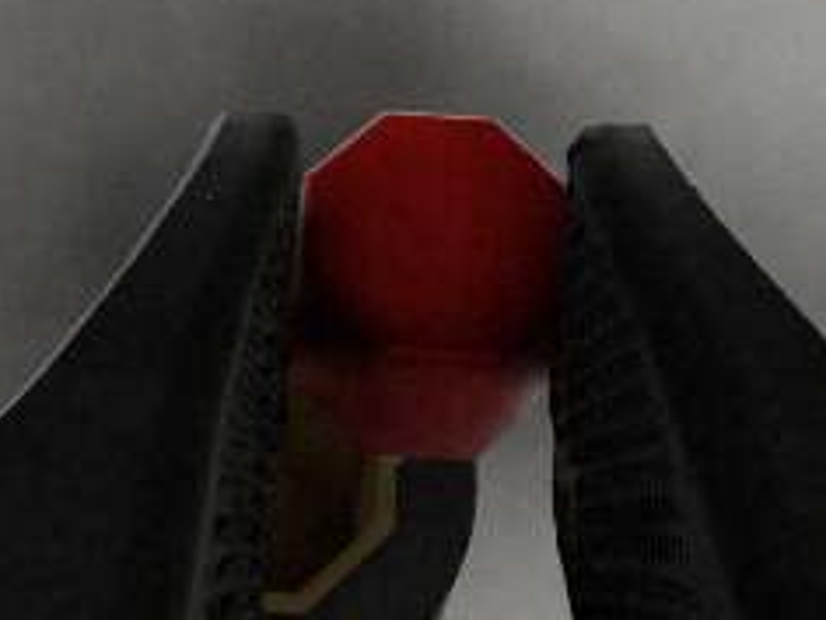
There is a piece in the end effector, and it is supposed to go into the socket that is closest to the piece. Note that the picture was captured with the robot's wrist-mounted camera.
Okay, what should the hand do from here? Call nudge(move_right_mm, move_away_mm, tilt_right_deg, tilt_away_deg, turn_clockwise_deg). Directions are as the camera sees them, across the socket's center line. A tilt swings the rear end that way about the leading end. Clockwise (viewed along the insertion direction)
nudge(-10.7, 3.2, 1, 1, 0)
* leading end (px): (391, 452)
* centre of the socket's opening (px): (250, 457)
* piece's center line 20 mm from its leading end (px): (418, 333)
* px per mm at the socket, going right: 12.2
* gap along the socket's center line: 14.5 mm
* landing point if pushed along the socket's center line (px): (371, 524)
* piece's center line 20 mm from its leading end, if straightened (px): (423, 331)
